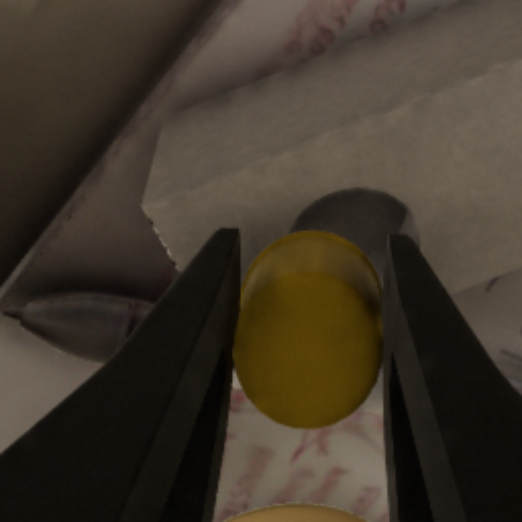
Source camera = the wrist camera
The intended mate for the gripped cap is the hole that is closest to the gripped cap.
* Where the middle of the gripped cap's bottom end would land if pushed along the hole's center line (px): [306, 246]
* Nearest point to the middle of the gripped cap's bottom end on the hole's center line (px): [364, 304]
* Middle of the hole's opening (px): [353, 247]
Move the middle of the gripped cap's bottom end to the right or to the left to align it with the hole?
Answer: Right
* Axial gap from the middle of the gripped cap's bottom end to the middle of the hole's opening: 14 mm
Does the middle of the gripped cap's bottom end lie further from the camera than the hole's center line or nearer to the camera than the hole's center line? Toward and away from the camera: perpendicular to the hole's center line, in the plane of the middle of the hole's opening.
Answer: Nearer
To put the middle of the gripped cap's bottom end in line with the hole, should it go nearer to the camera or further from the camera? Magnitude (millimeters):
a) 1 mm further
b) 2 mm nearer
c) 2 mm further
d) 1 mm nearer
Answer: c
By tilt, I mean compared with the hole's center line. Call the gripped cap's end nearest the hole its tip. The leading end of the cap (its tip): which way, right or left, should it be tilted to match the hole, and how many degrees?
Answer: Left, 2°
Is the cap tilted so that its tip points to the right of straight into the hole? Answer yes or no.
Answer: yes
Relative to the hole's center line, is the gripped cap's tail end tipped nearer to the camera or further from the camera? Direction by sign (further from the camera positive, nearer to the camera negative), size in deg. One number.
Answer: -25
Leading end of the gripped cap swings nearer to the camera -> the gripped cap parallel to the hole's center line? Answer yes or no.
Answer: Yes
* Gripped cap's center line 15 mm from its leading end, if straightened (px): [319, 385]
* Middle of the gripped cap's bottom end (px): [311, 304]
